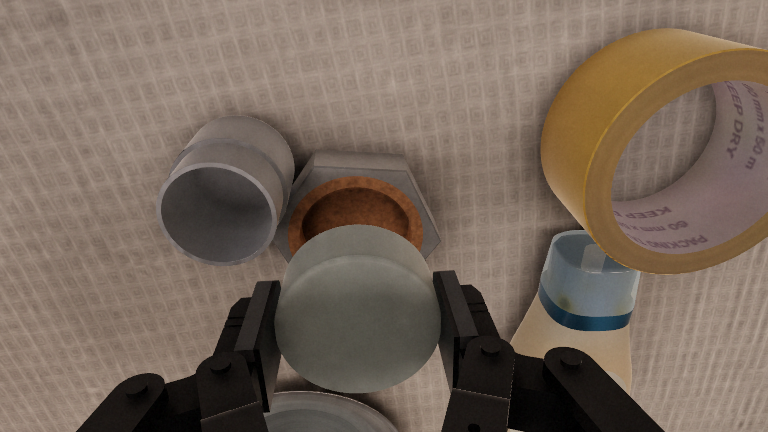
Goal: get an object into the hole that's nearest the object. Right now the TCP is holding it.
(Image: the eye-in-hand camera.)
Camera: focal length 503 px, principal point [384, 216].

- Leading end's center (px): [358, 291]
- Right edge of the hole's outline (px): [411, 236]
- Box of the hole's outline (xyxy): [299, 187, 411, 283]
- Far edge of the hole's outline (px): [357, 283]
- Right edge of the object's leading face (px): [431, 288]
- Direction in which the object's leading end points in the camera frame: [-0.06, -0.41, 0.91]
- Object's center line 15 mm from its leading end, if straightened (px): [358, 319]
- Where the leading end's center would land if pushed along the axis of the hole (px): [355, 207]

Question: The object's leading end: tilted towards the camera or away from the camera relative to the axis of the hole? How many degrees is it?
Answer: 3.8 degrees away

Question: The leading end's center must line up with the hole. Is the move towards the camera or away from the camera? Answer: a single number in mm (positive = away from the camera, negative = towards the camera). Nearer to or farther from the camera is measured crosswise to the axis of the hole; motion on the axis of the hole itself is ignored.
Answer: 16.5

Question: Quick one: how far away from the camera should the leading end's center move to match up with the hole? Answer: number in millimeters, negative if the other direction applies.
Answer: 16.5
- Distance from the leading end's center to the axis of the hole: 16.5 mm
